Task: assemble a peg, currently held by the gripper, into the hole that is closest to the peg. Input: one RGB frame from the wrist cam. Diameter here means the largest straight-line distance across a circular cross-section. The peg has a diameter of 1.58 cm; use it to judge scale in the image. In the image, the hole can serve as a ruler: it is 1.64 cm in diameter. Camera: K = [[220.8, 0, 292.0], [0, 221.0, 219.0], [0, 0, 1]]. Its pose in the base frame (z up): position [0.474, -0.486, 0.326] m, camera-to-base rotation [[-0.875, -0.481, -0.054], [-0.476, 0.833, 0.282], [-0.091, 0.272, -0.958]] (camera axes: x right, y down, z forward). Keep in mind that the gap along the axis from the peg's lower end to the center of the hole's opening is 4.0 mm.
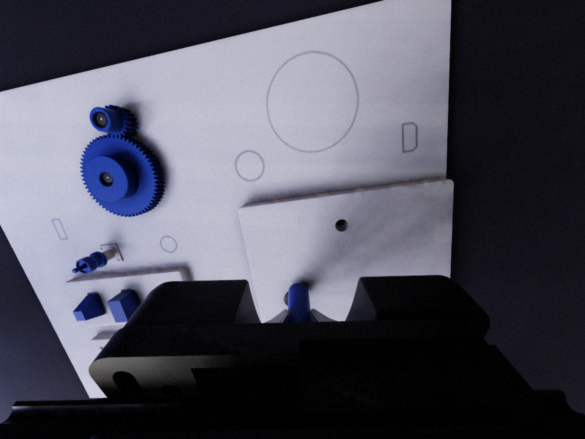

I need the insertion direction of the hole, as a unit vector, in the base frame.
[0.00, 0.00, -1.00]
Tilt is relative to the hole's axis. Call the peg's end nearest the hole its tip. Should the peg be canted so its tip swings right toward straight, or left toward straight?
Right
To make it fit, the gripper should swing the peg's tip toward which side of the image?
Right
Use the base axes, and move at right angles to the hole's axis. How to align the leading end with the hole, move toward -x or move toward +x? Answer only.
-x
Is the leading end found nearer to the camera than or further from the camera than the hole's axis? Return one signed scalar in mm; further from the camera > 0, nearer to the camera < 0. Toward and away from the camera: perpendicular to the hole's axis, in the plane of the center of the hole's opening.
-11.1
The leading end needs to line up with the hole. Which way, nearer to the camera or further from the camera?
Further
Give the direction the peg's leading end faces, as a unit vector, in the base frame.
[0.11, -0.01, -0.99]
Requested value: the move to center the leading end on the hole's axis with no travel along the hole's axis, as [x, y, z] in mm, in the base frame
[-2.0, 11.2, 0.0]
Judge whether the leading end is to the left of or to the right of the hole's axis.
Right
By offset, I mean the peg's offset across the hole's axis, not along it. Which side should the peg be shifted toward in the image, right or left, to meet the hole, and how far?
Left, 2.5 mm
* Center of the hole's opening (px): [294, 299]
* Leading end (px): [298, 291]
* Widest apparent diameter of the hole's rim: 20 px
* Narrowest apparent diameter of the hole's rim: 18 px
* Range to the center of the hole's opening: 19.2 cm
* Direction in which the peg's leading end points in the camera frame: [0.00, -0.33, 0.94]
